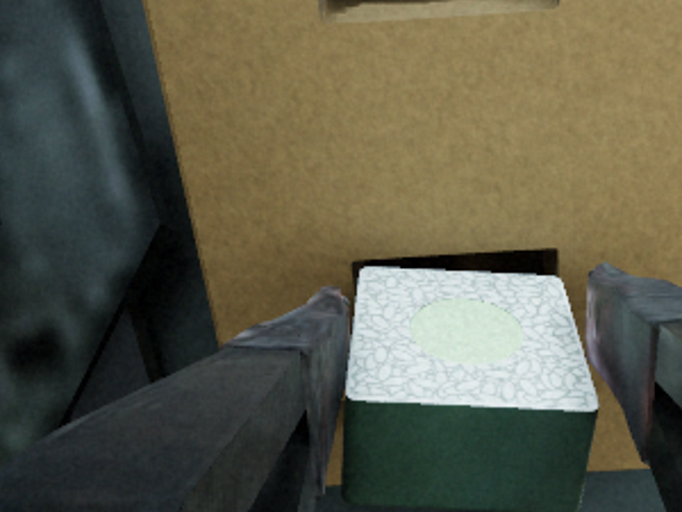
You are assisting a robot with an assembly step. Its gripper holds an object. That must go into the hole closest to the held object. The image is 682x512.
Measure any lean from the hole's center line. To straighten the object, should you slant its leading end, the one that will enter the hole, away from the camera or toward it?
toward
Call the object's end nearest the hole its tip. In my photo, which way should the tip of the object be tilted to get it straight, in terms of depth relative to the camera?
Toward the camera
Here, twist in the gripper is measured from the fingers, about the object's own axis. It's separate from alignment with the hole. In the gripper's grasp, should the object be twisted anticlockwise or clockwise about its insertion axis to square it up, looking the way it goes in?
Anticlockwise
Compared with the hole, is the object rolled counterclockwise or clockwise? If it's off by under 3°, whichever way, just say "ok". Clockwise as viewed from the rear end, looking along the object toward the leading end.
Clockwise
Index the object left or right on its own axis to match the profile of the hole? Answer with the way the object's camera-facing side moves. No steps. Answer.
Left
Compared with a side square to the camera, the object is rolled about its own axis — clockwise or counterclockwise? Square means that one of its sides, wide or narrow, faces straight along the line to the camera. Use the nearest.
Clockwise
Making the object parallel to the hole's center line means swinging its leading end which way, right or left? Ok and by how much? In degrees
0°
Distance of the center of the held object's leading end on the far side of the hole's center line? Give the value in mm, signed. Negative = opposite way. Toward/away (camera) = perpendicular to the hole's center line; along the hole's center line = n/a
2
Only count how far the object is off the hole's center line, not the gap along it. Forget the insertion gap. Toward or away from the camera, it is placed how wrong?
Too far away from the camera
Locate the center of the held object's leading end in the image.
[456, 318]
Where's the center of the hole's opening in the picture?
[457, 303]
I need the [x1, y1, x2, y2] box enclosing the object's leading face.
[356, 264, 561, 369]
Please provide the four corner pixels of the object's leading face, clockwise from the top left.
[360, 264], [561, 274], [546, 369], [356, 360]
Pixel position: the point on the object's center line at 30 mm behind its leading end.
[464, 428]
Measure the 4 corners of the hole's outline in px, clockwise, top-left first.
[350, 260], [558, 247], [557, 344], [362, 355]
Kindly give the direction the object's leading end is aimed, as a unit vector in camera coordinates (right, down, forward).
[-0.01, -0.44, 0.90]
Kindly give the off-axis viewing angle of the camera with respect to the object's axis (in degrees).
34°
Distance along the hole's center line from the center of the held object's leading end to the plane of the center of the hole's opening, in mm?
3 mm
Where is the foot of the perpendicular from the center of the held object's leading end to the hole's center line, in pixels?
[457, 311]
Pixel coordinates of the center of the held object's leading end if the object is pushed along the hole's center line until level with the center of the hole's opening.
[455, 310]
